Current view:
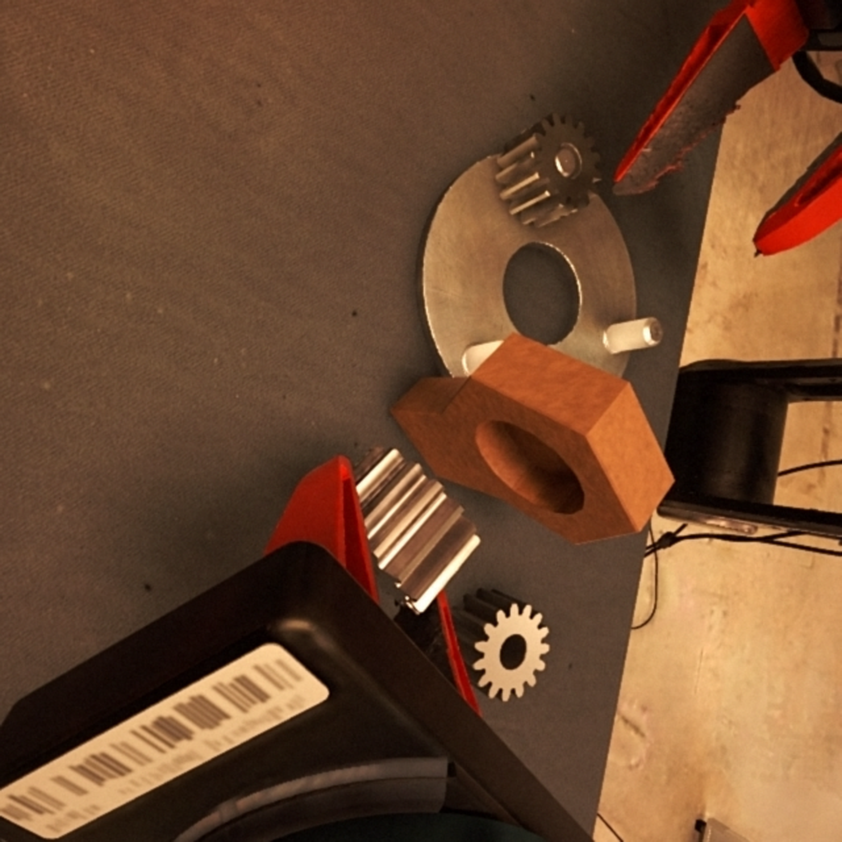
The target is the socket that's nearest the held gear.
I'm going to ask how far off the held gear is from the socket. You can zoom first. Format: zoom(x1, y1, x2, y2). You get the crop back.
zoom(230, 160, 660, 590)
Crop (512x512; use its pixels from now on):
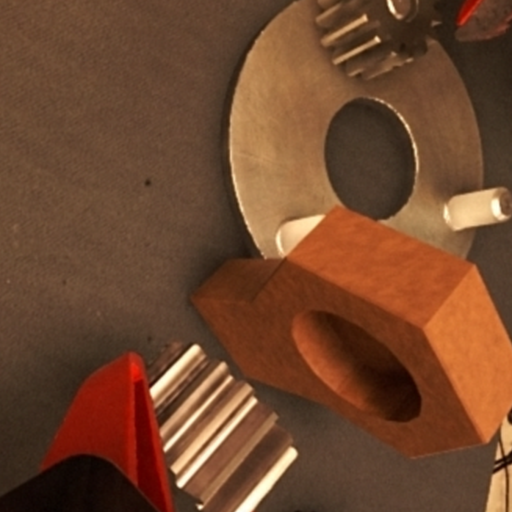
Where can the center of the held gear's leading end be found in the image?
[229, 400]
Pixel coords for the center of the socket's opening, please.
[353, 367]
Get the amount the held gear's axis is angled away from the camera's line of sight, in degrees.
74°
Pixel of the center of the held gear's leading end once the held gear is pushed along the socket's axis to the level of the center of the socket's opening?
[313, 309]
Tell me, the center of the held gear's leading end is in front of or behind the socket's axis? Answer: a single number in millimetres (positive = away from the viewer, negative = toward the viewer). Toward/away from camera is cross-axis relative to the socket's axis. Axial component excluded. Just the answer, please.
-11.4
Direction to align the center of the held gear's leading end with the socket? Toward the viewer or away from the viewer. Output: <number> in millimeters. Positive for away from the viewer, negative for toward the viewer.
11.4
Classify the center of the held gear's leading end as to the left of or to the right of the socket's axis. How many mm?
Left, 18.6 mm
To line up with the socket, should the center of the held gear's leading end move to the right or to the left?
Right
